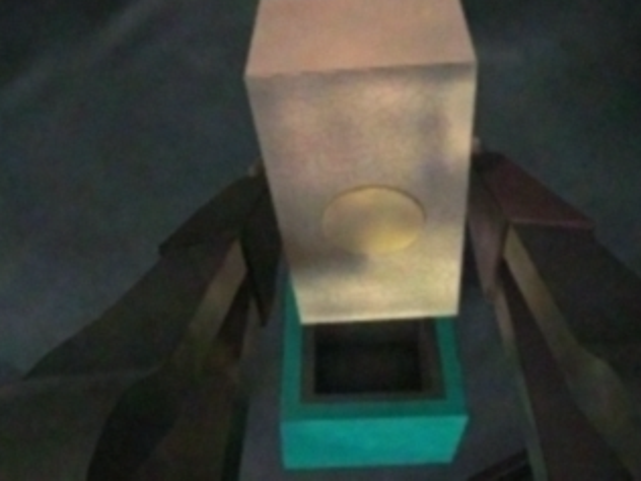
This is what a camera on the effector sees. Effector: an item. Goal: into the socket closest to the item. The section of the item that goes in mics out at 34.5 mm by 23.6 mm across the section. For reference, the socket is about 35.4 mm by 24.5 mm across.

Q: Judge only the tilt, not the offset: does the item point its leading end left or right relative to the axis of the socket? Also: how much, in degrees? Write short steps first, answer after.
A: Leading end at (377, 273)
50 mm back along its center line: (365, 115)
If it were straight, that would be at (395, 117)
The difference has a component of 29.5 px left
At about 5.49 px/mm, that's 29.5 / 5.49 = 5.4 mm
Its tail end leans asin(5.4 / 50) = 6° that way, so its leading end points right
=> right, 6 degrees
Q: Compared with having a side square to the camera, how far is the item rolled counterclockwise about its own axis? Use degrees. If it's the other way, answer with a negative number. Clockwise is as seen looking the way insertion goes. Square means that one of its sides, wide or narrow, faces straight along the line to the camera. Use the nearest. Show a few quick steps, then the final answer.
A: Across its leading end, its midline runs from (304, 277) to (450, 269)
Square to the camera, that would run from (303, 278) to (450, 267)
So it's rolled about 1° clockwise
=> -1
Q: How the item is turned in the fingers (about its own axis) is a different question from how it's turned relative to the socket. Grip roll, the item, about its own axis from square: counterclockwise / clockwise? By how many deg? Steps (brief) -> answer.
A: Across its leading end, its midline runs from (304, 277) to (450, 269)
Square in the fingers, that would run from (304, 277) to (450, 269)
So it's rolled about 0°
=> 0 degrees
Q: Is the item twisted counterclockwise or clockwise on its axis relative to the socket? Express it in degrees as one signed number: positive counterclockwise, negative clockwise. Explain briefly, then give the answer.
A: Across its leading end, its midline runs from (304, 277) to (450, 269)
Matched to the socket, that would run from (303, 279) to (450, 267)
So it's rolled about 1° clockwise
=> -1
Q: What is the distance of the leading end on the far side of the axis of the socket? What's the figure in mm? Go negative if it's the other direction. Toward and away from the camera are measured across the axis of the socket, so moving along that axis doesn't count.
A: -10.3
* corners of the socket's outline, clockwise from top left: (314, 316), (422, 314), (432, 390), (313, 394)
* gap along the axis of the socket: 58.6 mm
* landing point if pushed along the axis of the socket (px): (364, 385)
